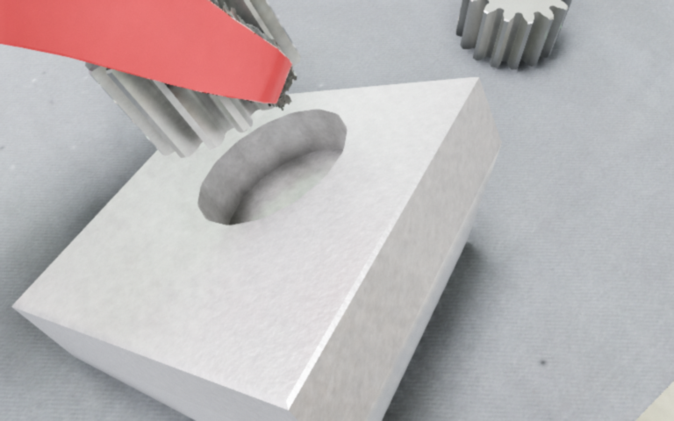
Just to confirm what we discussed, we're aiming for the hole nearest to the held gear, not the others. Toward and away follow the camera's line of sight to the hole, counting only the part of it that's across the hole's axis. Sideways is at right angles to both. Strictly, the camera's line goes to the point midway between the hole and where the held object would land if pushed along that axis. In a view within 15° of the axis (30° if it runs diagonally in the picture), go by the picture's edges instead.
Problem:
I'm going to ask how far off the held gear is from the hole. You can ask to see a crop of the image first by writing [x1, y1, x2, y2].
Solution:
[100, 0, 420, 320]
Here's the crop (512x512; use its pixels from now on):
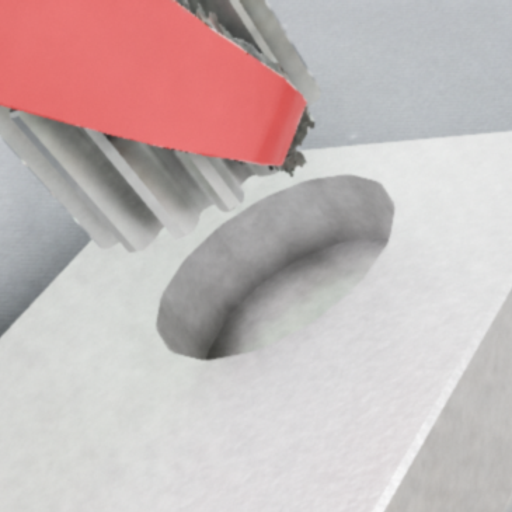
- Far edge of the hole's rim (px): (239, 211)
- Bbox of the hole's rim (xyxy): [157, 174, 393, 358]
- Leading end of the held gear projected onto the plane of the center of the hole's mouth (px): (272, 260)
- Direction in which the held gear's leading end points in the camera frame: [0.46, 0.65, 0.61]
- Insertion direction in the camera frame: [0.43, 0.69, 0.59]
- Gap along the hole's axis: 21.9 mm
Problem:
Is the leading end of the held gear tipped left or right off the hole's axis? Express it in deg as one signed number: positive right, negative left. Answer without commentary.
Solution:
3.0
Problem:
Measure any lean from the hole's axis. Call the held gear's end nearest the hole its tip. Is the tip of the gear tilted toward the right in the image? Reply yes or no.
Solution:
yes
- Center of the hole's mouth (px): (272, 260)
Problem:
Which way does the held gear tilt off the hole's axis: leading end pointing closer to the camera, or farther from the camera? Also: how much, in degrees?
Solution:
1.9 deg farther
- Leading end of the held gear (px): (203, 156)
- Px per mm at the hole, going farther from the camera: 2.9
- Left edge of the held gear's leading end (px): (91, 236)
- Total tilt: 3.5 deg
